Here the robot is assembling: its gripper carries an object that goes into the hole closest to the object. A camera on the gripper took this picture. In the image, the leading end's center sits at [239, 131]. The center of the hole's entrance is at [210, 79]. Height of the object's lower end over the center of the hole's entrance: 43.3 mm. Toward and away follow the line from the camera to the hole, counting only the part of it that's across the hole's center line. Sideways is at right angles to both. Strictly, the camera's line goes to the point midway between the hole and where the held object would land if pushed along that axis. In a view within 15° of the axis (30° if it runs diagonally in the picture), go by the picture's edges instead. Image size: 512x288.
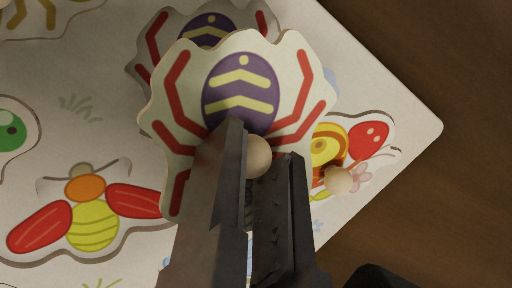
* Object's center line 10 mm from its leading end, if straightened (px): [251, 151]
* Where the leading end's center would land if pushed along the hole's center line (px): [199, 60]
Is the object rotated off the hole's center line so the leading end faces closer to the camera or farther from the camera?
Farther
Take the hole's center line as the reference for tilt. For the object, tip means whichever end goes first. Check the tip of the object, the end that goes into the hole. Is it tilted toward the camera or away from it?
Away from it
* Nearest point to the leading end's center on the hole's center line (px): [251, 151]
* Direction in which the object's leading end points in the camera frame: [-0.33, -0.29, 0.90]
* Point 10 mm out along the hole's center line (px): [218, 93]
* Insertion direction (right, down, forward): [-0.35, -0.59, 0.73]
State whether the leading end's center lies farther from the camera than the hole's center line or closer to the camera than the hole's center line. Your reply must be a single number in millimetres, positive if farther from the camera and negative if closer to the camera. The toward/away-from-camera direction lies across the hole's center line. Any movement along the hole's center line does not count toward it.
-9
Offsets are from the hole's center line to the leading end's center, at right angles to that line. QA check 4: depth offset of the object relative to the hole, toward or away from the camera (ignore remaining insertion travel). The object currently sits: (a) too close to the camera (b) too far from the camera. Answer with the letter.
a
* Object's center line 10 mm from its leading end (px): [250, 141]
